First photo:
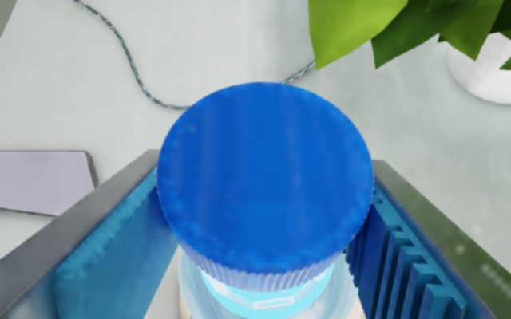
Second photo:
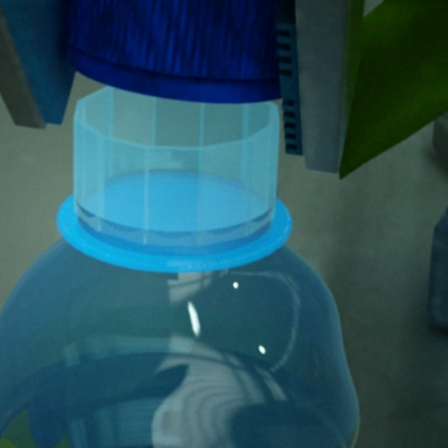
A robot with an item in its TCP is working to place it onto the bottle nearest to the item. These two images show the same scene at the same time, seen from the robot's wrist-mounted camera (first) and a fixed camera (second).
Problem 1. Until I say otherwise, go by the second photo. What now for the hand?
Swing the item's top 5 deg to the left and 5 deg nearer to the camera, pivoting on its bottom. Move the item 1.0 mm to the left and 4.9 mm nearer to the camera. Then guide it straight on.
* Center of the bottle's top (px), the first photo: [262, 229]
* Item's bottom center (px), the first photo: [261, 202]
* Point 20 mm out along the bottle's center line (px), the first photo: [257, 204]
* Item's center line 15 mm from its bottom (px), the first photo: [264, 172]
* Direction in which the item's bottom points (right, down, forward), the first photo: [-0.02, 0.51, 0.86]
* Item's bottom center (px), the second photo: [183, 72]
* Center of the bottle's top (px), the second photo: [176, 112]
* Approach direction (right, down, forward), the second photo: [0.00, 0.91, 0.42]
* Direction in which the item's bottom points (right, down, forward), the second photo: [-0.10, 0.93, 0.34]
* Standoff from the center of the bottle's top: 5.5 mm
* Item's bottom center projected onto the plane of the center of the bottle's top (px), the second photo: [182, 102]
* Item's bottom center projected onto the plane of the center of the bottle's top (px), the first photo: [262, 209]
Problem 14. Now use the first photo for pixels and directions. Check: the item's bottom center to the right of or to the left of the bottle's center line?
Right
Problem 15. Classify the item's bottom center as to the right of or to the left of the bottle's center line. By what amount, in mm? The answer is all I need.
0.9 mm right
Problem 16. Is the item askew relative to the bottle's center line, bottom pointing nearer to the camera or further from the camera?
Nearer
